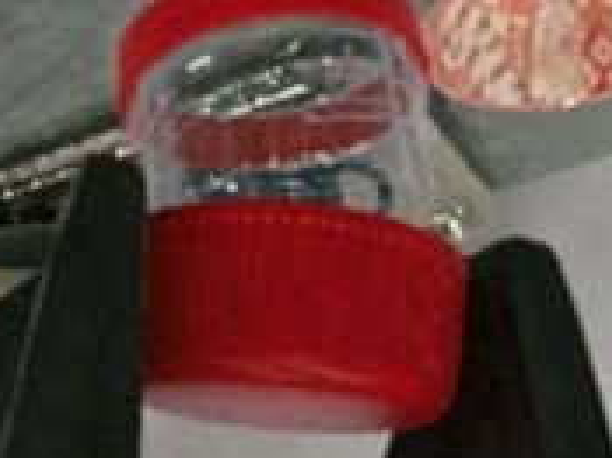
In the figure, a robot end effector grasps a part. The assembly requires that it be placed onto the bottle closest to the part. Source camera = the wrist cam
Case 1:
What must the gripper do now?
Swing the part's tail end 12 deg to the right and 4 deg toward the viewer, pivoting on its leading end. Move the part 1 mm to the right and 2 mm away from the viewer. Then slide it straight on.
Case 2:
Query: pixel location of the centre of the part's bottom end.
[291, 257]
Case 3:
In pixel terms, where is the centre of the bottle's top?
[294, 220]
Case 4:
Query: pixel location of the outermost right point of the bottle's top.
[436, 200]
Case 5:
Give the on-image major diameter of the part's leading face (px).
349 px
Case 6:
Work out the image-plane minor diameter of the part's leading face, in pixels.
101 px
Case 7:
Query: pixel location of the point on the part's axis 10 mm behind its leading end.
[281, 377]
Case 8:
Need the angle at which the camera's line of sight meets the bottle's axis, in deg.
67 deg
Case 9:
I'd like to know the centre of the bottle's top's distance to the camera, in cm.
9.7 cm
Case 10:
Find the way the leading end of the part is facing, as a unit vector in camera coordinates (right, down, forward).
[0.09, -0.96, 0.26]
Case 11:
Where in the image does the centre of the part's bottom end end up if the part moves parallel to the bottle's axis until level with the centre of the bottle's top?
[284, 212]
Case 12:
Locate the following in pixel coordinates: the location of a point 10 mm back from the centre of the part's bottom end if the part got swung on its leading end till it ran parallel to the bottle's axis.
[307, 374]
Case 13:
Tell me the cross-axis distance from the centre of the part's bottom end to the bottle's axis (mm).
2 mm
